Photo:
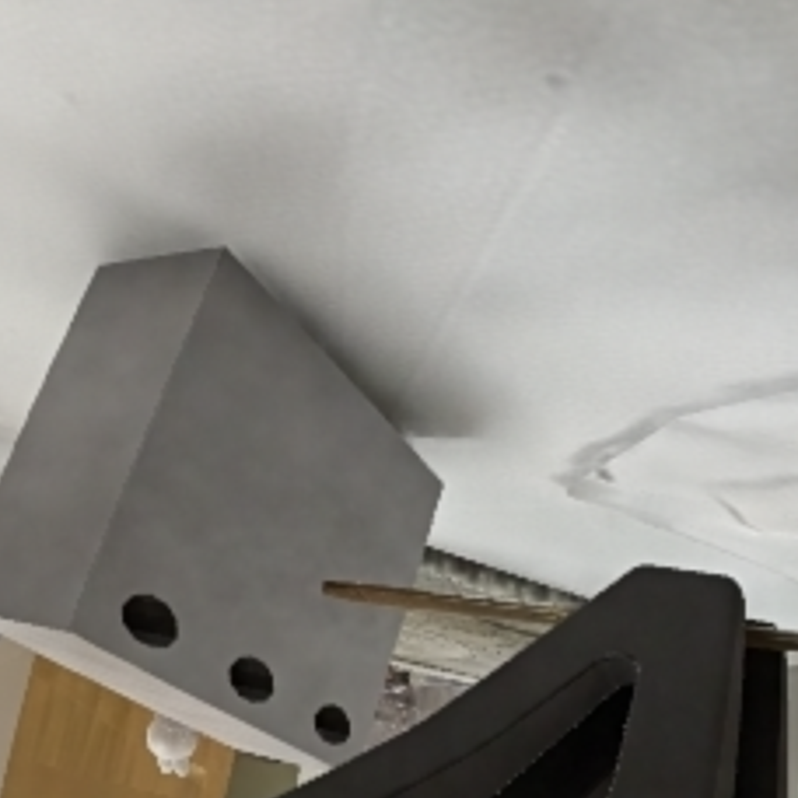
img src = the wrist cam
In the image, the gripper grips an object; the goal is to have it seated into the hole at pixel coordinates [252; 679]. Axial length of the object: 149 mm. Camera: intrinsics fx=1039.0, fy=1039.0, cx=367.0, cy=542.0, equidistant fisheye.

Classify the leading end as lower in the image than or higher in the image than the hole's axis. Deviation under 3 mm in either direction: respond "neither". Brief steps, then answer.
Leading end at (326, 589), hole at (252, 679)
Gap along the axis ≈ 17.2 mm
Pushed straight in, it lands at (242, 578)
Its miss has a component of 97.8 px up in the image
Scale that way ≈ 5.99 px/mm
Offset = 97.8 / 5.99 = 16.3 mm
=> Higher
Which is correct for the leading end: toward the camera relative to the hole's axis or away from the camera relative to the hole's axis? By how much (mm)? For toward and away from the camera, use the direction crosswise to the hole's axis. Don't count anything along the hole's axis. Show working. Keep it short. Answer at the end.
Leading end at (326, 589), hole at (252, 679)
Gap along the axis ≈ 17.2 mm
Pushed straight in, it lands at (242, 578)
Its miss has a component of 25.9 px toward the camera
Scale that way ≈ 3.81 px/mm
Offset = 25.9 / 3.81 = 6.8 mm
=> Toward, 6.8 mm
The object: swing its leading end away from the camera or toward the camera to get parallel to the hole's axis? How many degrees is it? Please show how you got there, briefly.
If it were straight, the object would be seen about 55° from end-on
It's seen about 43° from end-on
Its tail end leans 55 - 43 = 12° toward the camera, so its leading end points away from the camera
=> Toward, 12 degrees
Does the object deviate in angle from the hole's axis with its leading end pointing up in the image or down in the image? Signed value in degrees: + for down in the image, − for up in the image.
-1
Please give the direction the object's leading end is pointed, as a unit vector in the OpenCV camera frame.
[-0.70, -0.05, 0.71]
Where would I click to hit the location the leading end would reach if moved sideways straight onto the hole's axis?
(334, 695)
